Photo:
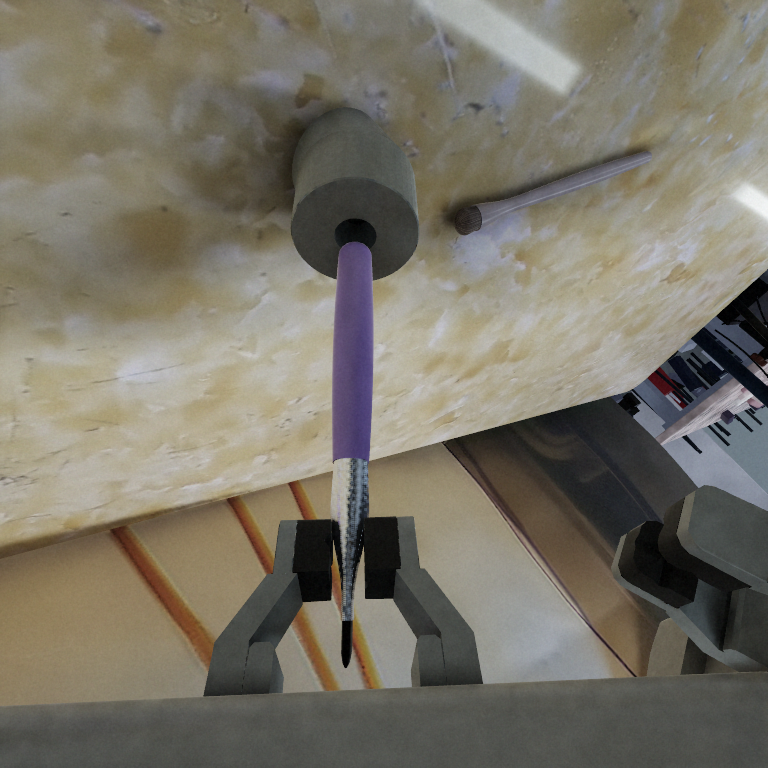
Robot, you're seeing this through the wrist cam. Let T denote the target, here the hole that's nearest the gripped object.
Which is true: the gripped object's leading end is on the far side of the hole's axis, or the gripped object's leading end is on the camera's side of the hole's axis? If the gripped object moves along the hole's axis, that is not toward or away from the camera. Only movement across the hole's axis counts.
Camera's side
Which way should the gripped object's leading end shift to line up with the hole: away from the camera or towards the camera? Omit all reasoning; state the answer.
Away
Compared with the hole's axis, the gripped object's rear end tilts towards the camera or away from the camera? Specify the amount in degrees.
Away, 9 degrees
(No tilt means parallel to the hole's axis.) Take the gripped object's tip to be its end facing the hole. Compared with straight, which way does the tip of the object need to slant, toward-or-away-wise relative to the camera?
Away from the camera
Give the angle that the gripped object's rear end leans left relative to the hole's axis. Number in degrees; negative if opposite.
0
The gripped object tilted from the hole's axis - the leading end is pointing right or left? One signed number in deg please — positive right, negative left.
0
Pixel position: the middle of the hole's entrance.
(355, 236)
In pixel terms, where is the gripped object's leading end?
(355, 246)
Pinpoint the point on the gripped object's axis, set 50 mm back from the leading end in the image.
(353, 359)
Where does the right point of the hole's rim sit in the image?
(376, 237)
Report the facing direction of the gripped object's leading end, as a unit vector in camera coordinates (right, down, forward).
[-0.01, -0.91, 0.42]
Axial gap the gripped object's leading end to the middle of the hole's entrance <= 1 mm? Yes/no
No
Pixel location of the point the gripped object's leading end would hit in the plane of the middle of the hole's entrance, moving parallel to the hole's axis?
(355, 227)
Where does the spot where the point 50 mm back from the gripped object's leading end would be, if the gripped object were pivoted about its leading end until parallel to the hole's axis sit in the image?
(352, 346)
